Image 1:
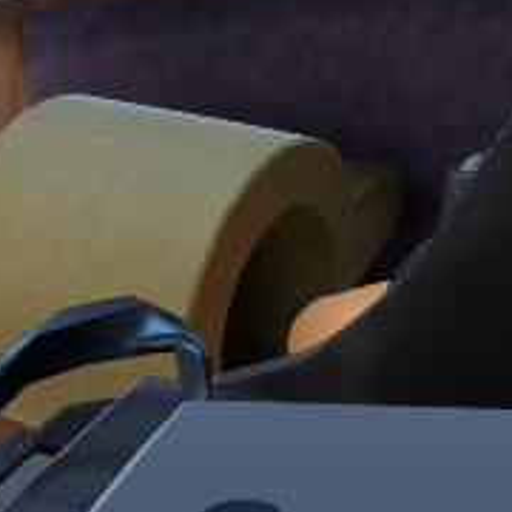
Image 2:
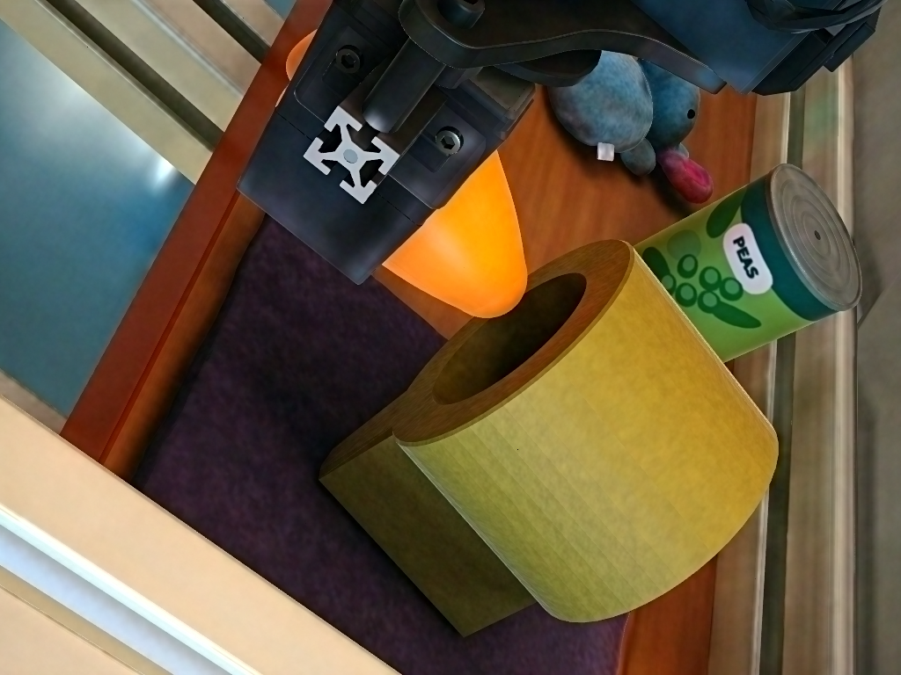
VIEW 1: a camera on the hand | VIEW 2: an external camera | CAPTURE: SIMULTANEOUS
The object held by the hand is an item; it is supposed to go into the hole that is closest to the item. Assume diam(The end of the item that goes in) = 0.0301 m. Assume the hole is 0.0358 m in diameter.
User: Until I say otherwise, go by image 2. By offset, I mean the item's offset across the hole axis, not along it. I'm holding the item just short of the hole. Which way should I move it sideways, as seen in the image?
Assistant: Left.
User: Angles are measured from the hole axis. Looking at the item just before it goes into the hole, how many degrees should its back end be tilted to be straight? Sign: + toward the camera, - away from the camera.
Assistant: -6°
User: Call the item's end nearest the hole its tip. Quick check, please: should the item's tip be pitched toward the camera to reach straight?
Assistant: Yes
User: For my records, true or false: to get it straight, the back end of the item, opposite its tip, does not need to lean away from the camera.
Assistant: False
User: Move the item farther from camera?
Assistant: Yes
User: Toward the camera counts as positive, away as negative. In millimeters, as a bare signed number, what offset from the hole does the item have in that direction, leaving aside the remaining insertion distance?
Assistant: 2.5
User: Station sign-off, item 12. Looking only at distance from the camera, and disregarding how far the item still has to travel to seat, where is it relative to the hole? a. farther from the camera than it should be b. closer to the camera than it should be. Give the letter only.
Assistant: b
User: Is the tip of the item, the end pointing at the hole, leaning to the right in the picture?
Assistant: No
